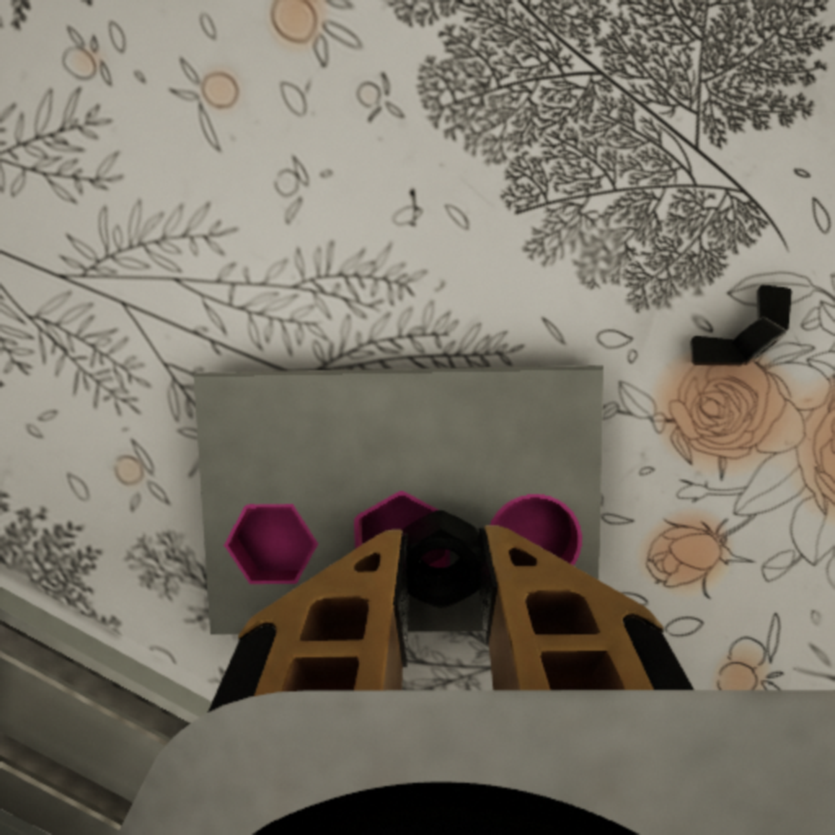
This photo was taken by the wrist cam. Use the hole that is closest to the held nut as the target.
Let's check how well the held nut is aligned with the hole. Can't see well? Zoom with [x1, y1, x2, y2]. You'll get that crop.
[270, 420, 570, 720]
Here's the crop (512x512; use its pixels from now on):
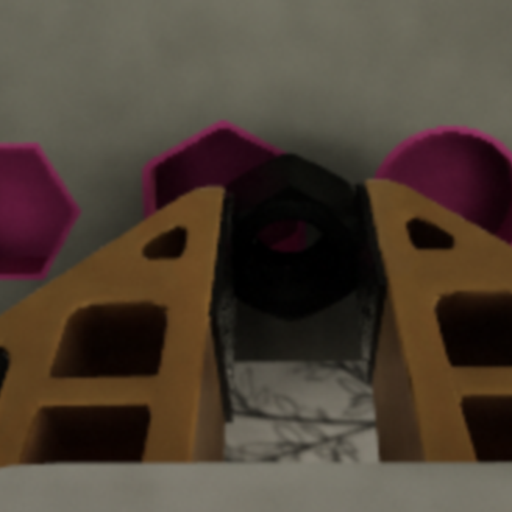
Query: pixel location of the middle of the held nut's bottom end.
[288, 215]
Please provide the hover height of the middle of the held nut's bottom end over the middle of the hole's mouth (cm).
0.33 cm
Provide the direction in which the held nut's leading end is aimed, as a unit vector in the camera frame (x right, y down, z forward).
[0.01, -0.30, 0.95]
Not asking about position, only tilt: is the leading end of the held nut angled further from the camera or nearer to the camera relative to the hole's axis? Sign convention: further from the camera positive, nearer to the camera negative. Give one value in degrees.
-11
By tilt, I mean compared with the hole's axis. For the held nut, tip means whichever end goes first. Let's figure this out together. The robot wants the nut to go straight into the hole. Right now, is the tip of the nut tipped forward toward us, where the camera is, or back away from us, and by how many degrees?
Forward toward us, 11 degrees.
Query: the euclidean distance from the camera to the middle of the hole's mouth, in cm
13.2 cm
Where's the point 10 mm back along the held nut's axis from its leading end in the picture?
[290, 257]
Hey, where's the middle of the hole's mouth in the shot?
[224, 208]
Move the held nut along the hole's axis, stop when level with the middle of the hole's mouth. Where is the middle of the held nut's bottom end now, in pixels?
[287, 207]
